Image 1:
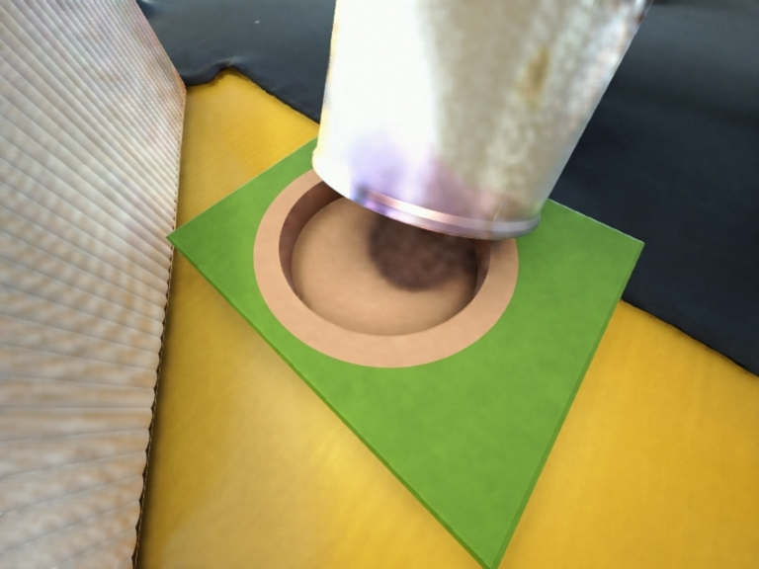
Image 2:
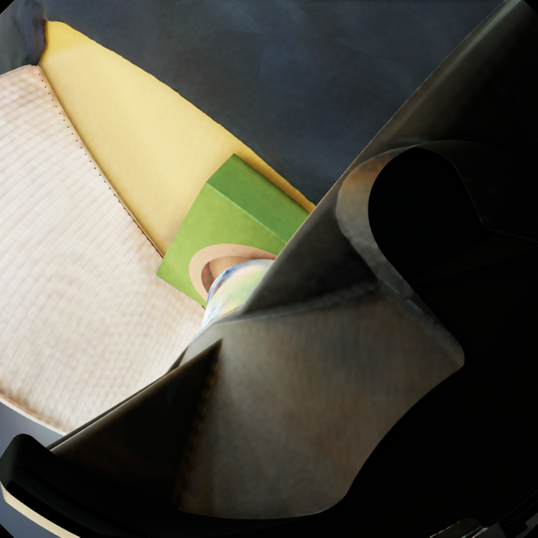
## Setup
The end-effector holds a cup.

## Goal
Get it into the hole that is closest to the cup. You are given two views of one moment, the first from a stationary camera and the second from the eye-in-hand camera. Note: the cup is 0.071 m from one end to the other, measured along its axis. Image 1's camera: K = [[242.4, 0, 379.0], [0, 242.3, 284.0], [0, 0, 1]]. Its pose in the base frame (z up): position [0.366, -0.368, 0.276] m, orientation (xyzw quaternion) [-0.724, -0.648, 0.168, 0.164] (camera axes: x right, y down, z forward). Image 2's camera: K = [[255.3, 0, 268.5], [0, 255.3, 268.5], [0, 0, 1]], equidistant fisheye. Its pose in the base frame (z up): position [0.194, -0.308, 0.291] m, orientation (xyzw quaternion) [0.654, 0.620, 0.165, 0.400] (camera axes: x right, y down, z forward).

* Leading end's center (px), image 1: (423, 182)
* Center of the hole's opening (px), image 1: (382, 234)
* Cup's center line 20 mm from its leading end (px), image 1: (448, 101)
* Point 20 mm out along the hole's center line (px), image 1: (380, 186)
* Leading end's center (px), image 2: (267, 314)
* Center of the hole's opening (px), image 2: (254, 297)
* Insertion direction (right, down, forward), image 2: [0.28, -0.73, 0.63]
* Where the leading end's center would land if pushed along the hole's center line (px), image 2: (274, 293)
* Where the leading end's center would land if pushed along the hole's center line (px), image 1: (418, 215)
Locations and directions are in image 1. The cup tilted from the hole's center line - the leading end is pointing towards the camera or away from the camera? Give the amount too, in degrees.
24° towards
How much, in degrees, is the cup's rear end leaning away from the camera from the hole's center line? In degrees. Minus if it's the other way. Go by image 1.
24
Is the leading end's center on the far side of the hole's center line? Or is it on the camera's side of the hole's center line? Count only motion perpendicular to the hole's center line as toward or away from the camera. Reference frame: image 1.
Far side
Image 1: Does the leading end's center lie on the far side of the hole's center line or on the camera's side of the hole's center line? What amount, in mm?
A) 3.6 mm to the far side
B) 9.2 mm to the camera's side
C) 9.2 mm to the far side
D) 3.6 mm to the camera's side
C
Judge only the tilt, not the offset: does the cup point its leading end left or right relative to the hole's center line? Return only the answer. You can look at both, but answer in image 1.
Left
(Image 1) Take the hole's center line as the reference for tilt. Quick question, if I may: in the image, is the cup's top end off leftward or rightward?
It is off 11° rightward.
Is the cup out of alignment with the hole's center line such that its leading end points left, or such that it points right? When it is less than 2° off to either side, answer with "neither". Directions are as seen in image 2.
Left
